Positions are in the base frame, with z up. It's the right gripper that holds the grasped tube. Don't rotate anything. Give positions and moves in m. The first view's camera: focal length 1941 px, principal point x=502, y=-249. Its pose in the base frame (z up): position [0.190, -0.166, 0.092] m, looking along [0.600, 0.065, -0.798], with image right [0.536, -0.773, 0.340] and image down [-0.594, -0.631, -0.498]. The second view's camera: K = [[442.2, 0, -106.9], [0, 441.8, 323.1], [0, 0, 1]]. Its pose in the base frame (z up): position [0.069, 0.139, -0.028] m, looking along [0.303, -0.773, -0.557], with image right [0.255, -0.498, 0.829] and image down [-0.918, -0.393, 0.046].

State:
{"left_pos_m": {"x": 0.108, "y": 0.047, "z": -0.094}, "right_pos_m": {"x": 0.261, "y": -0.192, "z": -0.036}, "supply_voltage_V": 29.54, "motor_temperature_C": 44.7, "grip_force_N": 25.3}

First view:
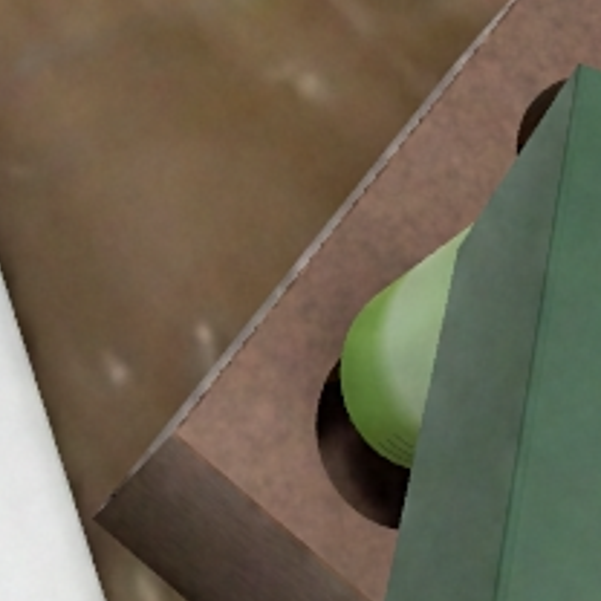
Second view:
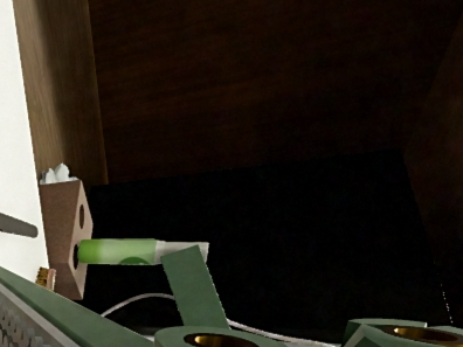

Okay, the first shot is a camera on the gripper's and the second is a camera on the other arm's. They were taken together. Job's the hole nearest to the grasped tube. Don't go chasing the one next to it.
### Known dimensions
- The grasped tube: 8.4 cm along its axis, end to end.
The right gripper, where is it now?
{"x": 0.261, "y": -0.192, "z": -0.036}
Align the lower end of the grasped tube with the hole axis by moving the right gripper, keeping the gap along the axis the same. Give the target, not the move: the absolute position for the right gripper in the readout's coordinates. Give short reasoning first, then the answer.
Now at {"x": 0.261, "y": -0.192, "z": -0.036}
Move by {"x": -0.004, "y": -0.002, "z": 0.000}
x: 0.261 - 0.004 = 0.257
y: -0.192 - 0.002 = -0.194
z: -0.036 + 0.000 = -0.036
Answer: {"x": 0.257, "y": -0.194, "z": -0.036}
